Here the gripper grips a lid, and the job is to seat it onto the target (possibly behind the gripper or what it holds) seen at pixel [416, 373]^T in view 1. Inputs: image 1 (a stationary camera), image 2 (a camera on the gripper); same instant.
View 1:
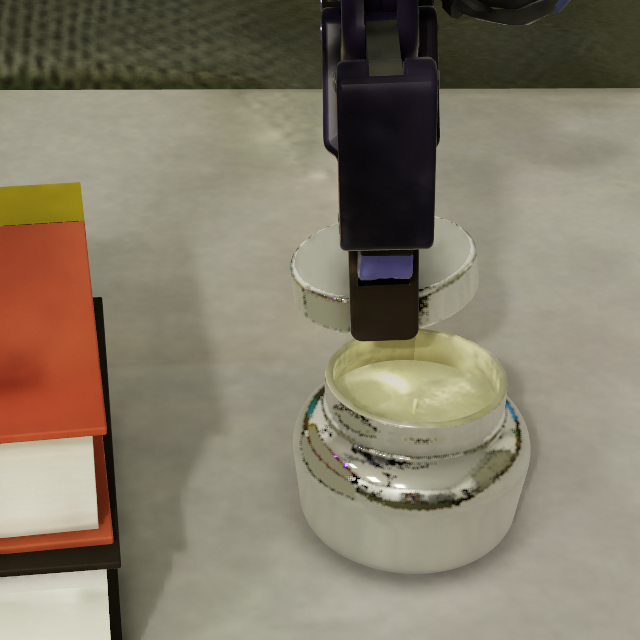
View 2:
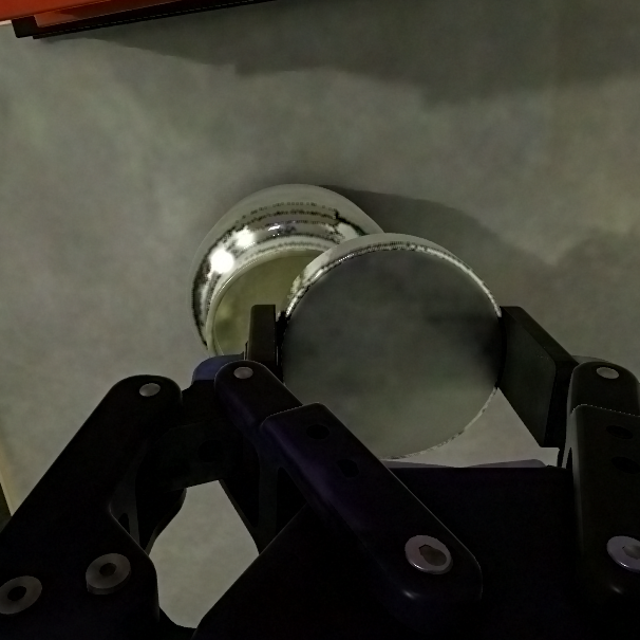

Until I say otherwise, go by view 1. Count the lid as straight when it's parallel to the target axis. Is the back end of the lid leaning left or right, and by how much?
Left, 8°
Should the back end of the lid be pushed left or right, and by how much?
Right, 8°
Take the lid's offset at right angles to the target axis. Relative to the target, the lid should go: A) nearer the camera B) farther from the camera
A
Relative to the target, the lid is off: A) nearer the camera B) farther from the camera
B
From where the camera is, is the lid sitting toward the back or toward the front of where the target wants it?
back
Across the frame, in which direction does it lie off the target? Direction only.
left
